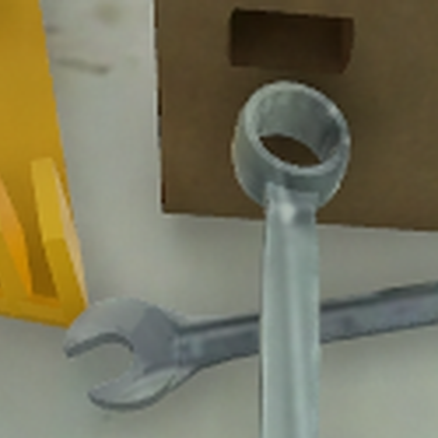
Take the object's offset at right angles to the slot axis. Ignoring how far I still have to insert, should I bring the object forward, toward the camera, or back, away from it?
I should bring it forward.
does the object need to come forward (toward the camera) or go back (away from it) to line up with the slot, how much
forward, 6.2 mm
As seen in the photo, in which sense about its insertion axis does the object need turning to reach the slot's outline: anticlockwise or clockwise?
anticlockwise
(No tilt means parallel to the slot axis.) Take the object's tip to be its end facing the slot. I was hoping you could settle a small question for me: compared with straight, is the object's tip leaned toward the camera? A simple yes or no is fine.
No
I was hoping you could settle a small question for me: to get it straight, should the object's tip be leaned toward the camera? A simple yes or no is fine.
Yes
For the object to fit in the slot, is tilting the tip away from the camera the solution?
No
